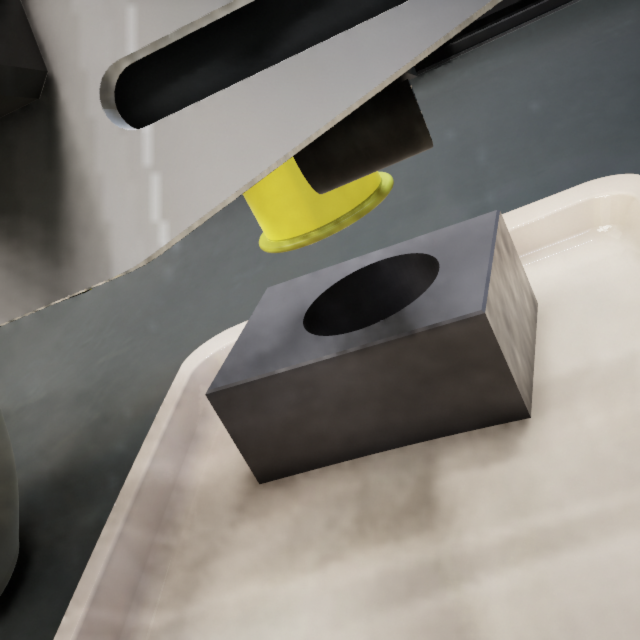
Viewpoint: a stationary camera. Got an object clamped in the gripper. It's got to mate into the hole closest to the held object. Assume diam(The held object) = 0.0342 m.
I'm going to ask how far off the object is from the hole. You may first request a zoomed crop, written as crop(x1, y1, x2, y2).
crop(200, 90, 460, 350)
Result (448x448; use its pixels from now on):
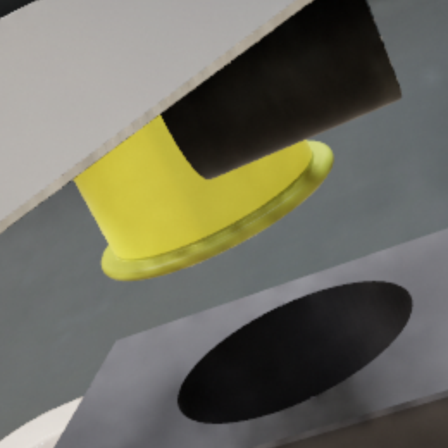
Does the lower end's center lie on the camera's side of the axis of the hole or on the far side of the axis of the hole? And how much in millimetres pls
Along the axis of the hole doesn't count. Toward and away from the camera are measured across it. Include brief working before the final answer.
Lower end at (218, 214), hole at (292, 349)
Gap along the axis ≈ 21.1 mm
Pushed straight in, it lands at (283, 346)
Its miss has a component of 6.7 px away from the camera
Scale that way ≈ 2.7 px/mm
Offset = 6.7 / 2.7 = 2.5 mm
So: far side, 2.5 mm
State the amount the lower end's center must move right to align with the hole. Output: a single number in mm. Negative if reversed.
1.0
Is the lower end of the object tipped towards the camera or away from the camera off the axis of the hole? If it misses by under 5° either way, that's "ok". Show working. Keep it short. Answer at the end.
Lower end at (218, 214)
10 mm back along its center line: (185, 149)
If it were straight, that would be at (186, 148)
The difference has a component of 0.3 px away from the camera
At about 1.82 px/mm, that's 0.3 / 1.82 = 0.2 mm
Its top leans asin(0.2 / 10) = 1° that way, so its lower end points towards the camera
So: ok
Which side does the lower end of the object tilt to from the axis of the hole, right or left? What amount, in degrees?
right, 1°
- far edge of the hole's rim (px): (273, 309)
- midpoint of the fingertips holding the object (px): (143, 23)
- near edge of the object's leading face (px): (234, 248)
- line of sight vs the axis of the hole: 68°
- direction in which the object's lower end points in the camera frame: [0.45, 0.82, 0.36]
